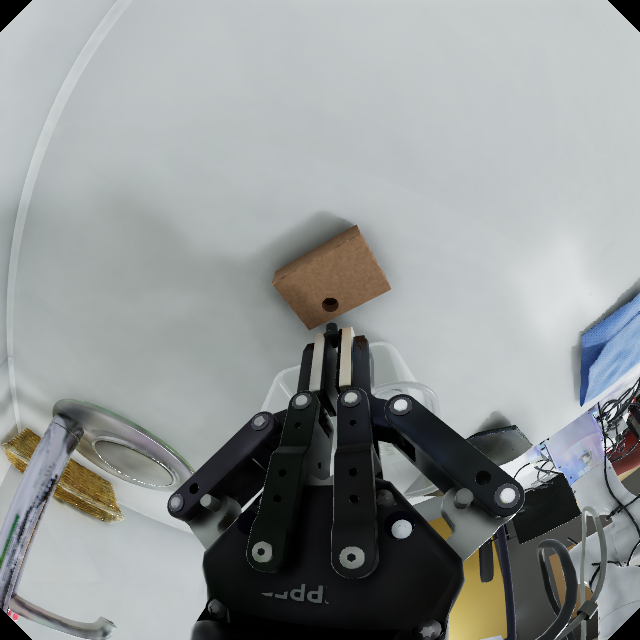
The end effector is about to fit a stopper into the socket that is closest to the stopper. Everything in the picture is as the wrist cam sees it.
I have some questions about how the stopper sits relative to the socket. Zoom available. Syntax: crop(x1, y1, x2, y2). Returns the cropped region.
crop(290, 270, 390, 370)
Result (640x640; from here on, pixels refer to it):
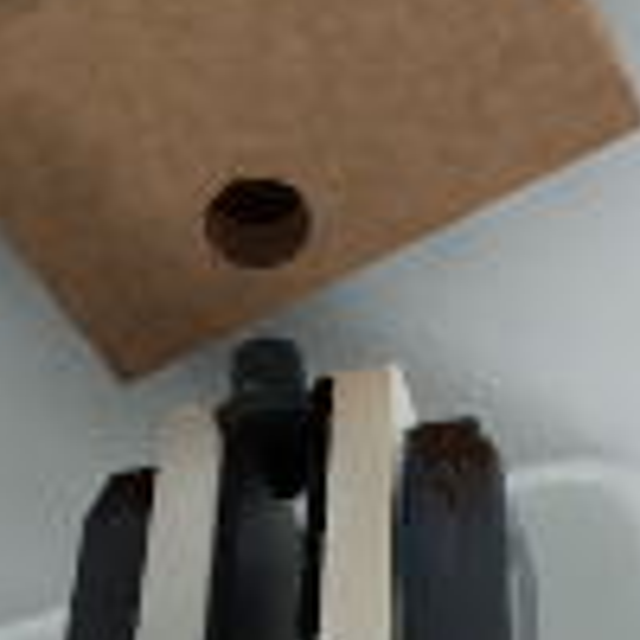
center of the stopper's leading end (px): [264, 357]
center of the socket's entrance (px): [257, 224]
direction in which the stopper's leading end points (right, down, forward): [-0.05, -0.68, 0.74]
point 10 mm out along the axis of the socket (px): [261, 293]
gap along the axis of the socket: 12 mm
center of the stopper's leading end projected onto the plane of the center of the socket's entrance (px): [259, 273]
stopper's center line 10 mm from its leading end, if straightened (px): [269, 436]
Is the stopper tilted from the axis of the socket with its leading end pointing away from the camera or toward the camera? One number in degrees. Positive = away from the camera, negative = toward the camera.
-8
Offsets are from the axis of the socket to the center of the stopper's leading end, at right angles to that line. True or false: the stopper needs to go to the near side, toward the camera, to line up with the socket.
True
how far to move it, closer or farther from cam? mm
closer, 5 mm
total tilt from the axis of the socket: 8°
